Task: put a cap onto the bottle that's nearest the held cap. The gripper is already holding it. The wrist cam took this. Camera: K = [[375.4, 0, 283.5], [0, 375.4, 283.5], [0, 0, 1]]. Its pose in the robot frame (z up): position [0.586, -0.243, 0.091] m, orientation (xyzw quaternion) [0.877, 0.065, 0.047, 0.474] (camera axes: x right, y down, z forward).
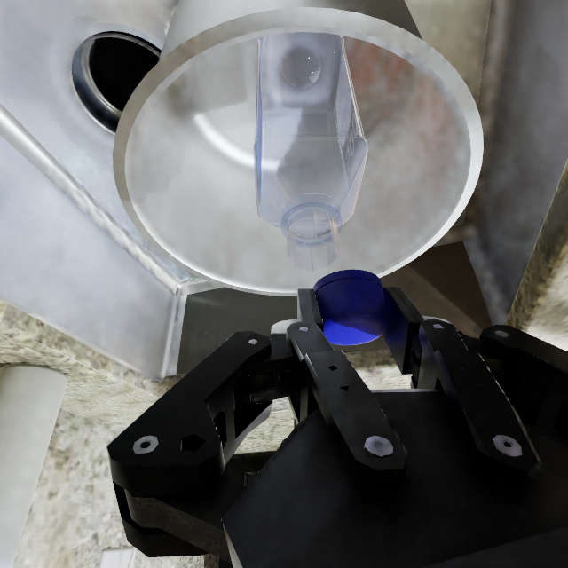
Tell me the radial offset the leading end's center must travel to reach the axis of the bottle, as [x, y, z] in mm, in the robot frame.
[-13.1, -3.2, 0.0]
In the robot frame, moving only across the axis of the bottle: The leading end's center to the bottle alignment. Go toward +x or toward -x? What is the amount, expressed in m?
-x, 0.013 m
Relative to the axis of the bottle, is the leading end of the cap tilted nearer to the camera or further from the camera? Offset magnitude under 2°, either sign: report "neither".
neither
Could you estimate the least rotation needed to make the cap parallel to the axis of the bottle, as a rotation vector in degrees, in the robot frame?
[1, 0, 0]
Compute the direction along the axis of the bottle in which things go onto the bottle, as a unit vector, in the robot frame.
[0.00, 0.00, -1.00]
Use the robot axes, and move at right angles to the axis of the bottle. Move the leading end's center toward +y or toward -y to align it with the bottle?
-y
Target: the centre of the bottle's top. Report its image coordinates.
(314, 256)
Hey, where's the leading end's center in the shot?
(346, 289)
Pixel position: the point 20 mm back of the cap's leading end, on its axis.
(352, 328)
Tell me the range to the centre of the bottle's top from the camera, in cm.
18.5 cm
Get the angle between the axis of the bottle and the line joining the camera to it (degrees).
53.0°
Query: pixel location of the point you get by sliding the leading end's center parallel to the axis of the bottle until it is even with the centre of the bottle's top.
(342, 255)
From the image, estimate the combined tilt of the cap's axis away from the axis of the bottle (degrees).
0.8°
